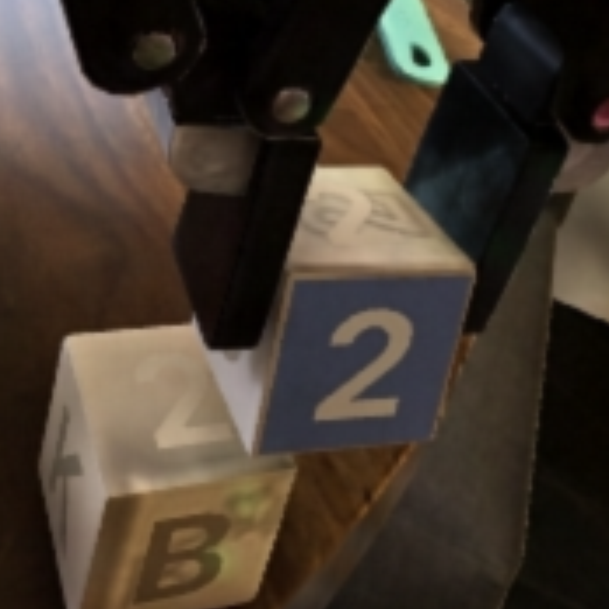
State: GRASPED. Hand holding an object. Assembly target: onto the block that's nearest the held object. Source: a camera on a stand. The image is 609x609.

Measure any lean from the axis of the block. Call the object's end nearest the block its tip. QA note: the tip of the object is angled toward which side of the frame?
Right
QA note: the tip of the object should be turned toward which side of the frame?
Left
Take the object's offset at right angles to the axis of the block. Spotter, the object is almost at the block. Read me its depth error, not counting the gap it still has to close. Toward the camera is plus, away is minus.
-8.0 mm
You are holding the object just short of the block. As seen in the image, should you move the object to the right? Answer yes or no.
No
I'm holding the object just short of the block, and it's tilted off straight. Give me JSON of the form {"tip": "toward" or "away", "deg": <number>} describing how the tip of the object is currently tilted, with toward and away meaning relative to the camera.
{"tip": "toward", "deg": 7}
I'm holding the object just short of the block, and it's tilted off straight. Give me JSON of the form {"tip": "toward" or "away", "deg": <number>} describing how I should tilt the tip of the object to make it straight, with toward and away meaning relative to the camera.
{"tip": "away", "deg": 7}
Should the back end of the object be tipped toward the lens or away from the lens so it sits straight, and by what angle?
Toward the lens, 7°
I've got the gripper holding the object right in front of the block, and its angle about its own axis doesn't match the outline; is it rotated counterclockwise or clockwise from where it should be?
It's rotated 4° clockwise from where it should be.
